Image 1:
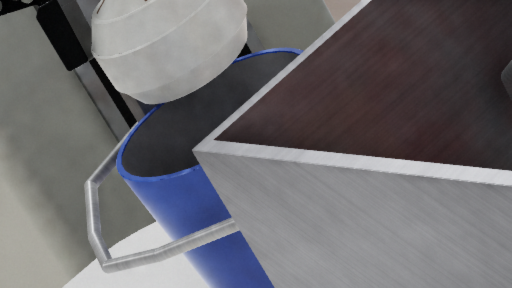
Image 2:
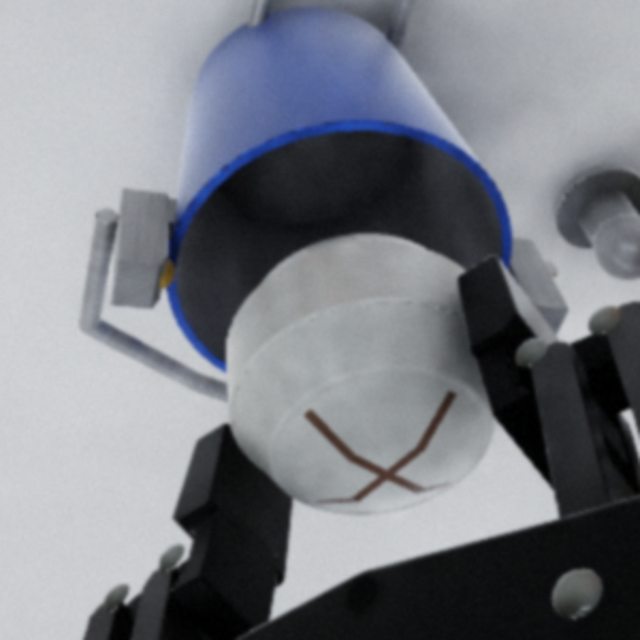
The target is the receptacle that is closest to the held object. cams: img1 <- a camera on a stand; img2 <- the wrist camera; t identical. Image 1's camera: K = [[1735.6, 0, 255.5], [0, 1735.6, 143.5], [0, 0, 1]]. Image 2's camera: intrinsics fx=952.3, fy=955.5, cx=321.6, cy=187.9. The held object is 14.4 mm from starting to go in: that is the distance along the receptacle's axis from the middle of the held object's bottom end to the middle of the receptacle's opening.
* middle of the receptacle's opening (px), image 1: [213, 112]
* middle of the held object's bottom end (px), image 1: [194, 67]
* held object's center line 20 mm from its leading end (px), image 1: [158, 12]
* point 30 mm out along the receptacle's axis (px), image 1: [163, 28]
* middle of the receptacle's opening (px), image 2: [342, 273]
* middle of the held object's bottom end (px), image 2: [353, 313]
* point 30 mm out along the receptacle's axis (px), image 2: [371, 389]
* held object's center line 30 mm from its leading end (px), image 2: [382, 452]
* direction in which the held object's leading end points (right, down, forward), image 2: [-0.12, -0.59, 0.80]
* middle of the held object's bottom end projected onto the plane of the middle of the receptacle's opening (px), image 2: [340, 262]
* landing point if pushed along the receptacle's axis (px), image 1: [217, 106]

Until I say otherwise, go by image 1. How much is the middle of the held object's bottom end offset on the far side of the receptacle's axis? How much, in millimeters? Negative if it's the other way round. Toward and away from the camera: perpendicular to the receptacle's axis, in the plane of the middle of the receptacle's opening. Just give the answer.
2.0

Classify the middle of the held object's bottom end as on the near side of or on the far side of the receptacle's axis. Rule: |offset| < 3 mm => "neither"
neither

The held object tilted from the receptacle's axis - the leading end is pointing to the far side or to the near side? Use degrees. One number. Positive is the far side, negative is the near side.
0.3

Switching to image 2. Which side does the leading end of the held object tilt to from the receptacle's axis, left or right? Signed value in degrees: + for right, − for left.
1.6
